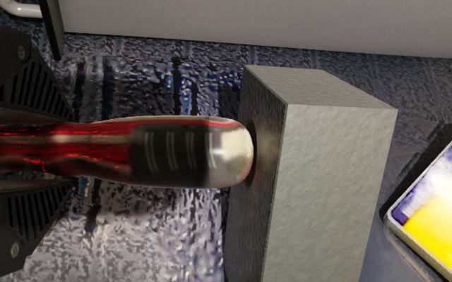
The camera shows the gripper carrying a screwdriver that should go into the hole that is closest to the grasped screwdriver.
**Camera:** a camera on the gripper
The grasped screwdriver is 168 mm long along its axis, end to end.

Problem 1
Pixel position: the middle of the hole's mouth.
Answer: (248, 152)
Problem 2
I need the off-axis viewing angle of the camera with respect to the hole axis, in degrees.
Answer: 77
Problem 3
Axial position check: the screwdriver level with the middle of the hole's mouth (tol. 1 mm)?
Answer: yes
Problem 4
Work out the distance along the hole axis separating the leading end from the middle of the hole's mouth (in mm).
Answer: 0.8
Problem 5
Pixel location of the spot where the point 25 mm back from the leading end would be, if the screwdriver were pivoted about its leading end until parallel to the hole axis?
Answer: (196, 151)
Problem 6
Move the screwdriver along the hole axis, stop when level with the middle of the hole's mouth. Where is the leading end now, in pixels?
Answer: (255, 153)
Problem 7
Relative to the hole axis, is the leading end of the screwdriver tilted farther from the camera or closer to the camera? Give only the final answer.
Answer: closer
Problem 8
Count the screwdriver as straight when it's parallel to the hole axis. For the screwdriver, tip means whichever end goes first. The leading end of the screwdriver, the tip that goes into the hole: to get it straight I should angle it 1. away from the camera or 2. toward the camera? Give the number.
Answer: 1
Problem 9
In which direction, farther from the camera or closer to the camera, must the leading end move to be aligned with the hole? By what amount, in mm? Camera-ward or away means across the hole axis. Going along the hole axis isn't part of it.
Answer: 13.2 mm farther
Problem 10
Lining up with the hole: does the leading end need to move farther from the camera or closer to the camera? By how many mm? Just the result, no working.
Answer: 13.2 mm farther
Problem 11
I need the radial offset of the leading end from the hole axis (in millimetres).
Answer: 13.2
